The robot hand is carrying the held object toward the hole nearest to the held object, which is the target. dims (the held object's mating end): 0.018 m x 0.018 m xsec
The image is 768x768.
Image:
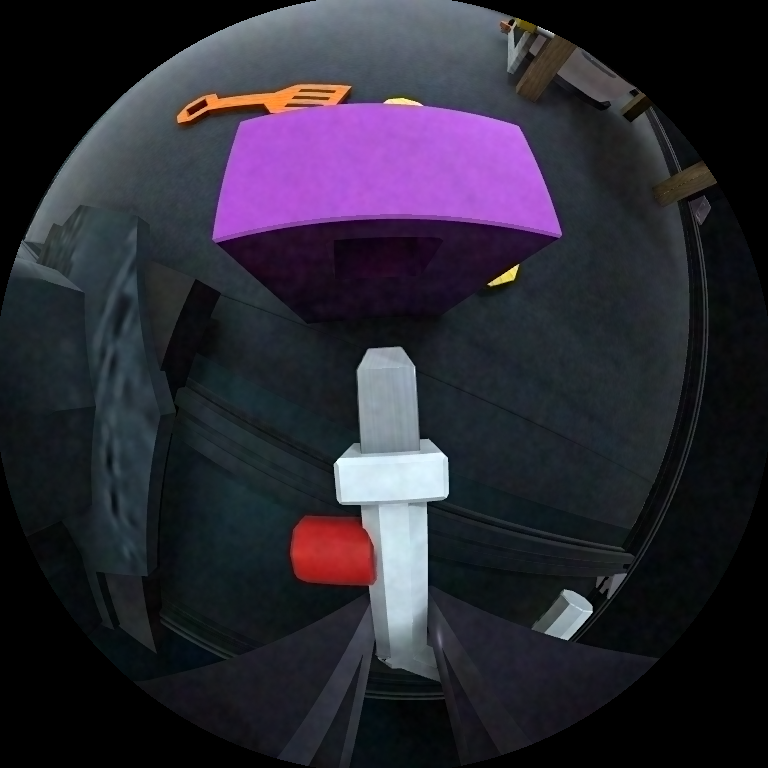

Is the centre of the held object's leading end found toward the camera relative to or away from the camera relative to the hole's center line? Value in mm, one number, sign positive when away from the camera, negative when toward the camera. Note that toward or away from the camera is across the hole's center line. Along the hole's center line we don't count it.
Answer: -0.3

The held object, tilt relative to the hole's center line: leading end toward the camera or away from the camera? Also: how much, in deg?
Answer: Away, 7 deg

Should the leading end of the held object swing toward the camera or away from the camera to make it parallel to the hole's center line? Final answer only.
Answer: Toward

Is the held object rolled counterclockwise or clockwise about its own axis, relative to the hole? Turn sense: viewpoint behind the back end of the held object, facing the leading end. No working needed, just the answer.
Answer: Counterclockwise

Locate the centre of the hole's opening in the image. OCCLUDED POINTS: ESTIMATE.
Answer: [381, 260]

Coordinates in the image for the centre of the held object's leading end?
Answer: [384, 350]

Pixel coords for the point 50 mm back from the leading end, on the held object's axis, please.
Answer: [398, 587]

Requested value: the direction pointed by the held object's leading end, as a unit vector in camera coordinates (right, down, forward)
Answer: [-0.06, -1.00, 0.07]

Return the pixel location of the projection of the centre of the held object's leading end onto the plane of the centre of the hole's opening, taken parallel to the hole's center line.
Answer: [377, 260]

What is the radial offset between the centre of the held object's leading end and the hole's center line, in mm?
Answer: 0.9 mm
